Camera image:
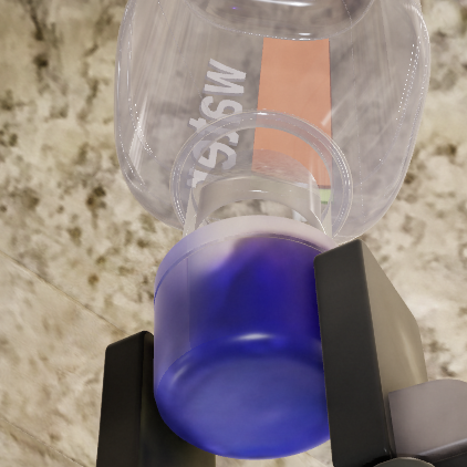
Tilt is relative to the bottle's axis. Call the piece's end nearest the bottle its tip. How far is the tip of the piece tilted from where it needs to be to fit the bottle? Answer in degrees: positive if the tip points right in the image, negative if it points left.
-6°
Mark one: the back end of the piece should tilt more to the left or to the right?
left
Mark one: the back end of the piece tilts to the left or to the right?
right
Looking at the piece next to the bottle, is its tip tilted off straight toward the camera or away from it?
Its tip is tilted off toward the camera.
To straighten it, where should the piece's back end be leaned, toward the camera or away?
It should be leaned toward the camera.
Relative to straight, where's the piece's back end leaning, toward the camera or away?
It's leaning away from the camera.
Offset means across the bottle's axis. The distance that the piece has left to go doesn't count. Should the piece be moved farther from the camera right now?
Yes
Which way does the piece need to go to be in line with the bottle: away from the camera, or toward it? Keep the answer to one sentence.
It needs to go away from the camera.
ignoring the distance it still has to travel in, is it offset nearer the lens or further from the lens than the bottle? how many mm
nearer the lens, 3 mm
